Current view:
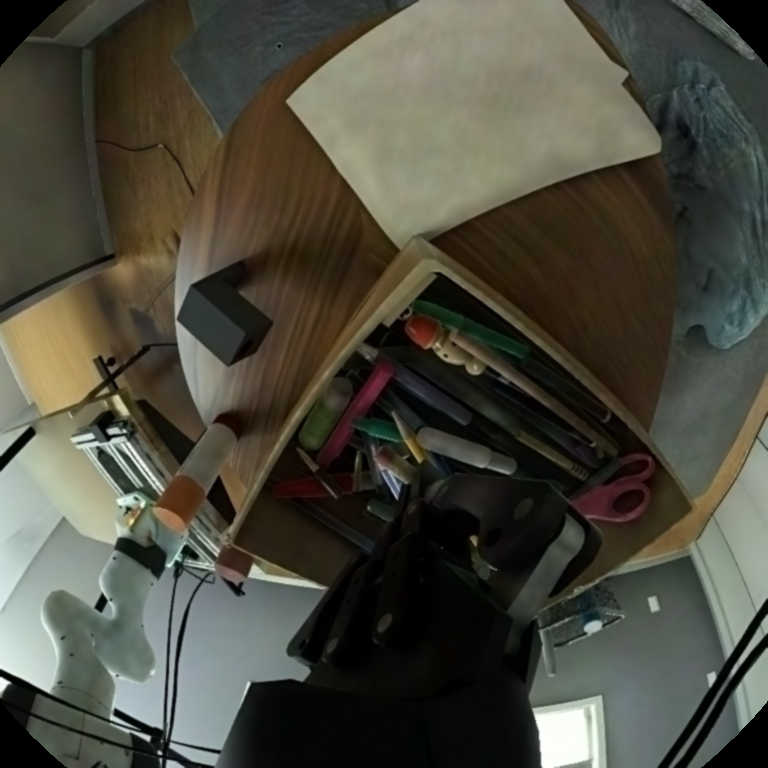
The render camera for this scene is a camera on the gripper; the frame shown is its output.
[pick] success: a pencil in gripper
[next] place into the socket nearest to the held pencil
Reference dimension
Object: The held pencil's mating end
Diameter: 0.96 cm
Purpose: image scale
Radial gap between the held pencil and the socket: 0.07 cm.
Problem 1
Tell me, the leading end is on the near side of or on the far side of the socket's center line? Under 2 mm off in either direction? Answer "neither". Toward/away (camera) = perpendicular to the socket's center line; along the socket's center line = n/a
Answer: Near side
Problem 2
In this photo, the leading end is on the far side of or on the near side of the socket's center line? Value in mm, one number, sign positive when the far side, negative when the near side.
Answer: -5.8
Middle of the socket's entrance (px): (245, 348)
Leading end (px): (378, 451)
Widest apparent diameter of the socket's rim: 21 px
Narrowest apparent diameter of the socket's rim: 7 px
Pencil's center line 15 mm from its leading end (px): (402, 469)
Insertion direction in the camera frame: [-0.78, -0.62, -0.06]
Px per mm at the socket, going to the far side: 0.6
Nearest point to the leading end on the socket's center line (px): (374, 452)
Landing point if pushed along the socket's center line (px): (244, 343)
